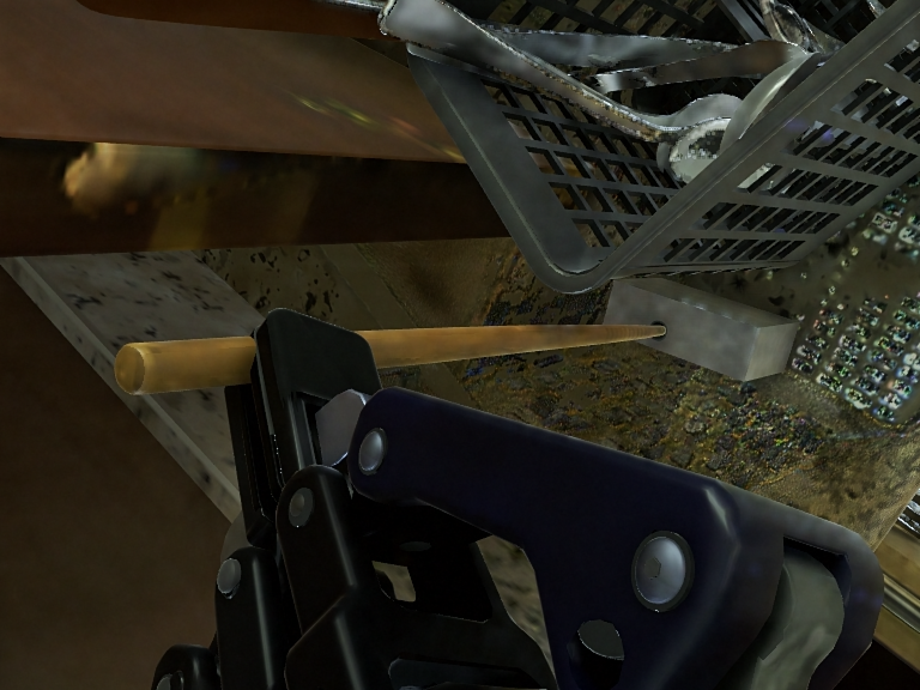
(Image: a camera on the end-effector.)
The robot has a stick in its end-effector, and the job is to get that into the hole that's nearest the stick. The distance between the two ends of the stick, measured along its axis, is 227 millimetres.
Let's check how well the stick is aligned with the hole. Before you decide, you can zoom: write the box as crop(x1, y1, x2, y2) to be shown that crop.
crop(590, 250, 710, 370)
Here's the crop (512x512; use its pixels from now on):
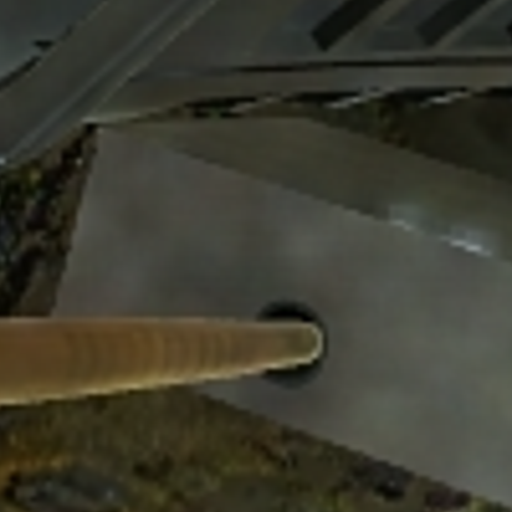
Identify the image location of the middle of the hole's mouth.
(288,343)
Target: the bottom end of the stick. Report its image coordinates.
(304,341)
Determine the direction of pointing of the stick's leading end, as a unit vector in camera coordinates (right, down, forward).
[0.53, -0.04, 0.84]
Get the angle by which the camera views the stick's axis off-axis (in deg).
20
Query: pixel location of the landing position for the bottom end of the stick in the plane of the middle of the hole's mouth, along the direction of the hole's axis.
(311,341)
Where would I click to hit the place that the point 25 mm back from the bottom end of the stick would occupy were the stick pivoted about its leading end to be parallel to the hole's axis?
(158,359)
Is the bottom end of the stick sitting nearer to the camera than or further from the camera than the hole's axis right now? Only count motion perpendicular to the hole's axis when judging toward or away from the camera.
Nearer
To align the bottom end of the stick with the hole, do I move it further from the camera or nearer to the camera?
Further
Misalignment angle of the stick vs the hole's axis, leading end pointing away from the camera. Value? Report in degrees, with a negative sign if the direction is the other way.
6
